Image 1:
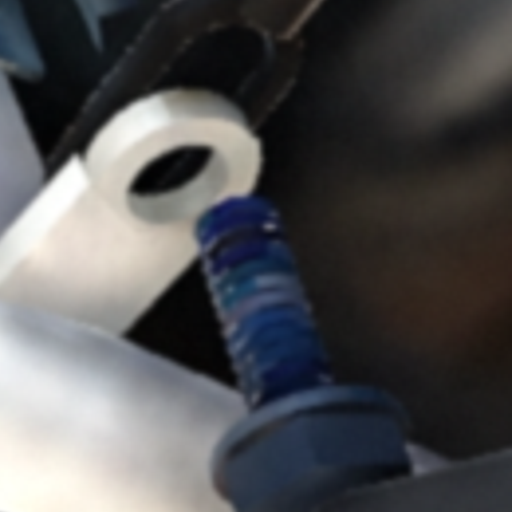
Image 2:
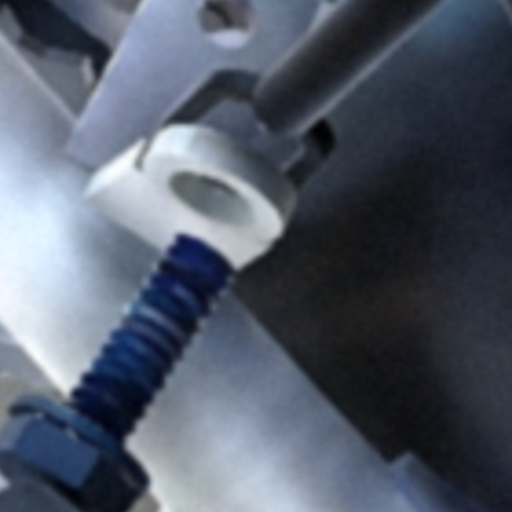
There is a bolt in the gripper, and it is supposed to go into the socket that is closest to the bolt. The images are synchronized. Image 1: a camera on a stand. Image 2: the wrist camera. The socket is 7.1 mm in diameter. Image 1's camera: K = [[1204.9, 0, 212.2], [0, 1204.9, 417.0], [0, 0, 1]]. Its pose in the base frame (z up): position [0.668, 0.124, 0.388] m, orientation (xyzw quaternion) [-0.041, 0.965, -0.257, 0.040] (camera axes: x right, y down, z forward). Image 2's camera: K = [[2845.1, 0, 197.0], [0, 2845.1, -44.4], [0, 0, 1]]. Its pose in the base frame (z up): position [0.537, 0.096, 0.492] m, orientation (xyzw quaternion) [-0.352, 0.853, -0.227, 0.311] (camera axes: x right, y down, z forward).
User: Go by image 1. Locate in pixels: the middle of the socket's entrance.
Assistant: [179, 185]
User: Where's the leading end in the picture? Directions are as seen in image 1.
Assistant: [236, 225]
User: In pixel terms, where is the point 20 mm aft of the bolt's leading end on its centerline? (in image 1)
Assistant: [320, 487]
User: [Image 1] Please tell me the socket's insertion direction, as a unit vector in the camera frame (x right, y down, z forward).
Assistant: [-0.36, -0.79, 0.50]
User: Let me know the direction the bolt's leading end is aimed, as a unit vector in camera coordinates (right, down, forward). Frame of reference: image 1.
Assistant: [-0.23, -0.83, 0.51]
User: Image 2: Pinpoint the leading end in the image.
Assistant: [205, 256]
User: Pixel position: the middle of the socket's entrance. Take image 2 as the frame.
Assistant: [211, 198]
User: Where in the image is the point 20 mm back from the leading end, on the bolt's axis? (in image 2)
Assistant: [61, 473]
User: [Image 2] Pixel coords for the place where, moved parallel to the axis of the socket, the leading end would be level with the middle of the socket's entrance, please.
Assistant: [232, 200]
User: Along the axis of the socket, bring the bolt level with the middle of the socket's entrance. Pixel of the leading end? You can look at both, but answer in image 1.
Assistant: [207, 171]
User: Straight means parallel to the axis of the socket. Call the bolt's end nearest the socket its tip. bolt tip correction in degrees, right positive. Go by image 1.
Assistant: -8
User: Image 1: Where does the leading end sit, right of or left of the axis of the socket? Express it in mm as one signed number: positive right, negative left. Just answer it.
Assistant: 2.2
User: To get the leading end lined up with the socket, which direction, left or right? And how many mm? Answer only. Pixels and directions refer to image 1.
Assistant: Left, 2.2 mm
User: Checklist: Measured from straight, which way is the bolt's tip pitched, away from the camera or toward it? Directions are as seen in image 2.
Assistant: The tip is pitched 5° toward the camera.
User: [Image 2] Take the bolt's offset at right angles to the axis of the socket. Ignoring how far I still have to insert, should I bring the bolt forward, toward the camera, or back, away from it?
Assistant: I should bring it back.
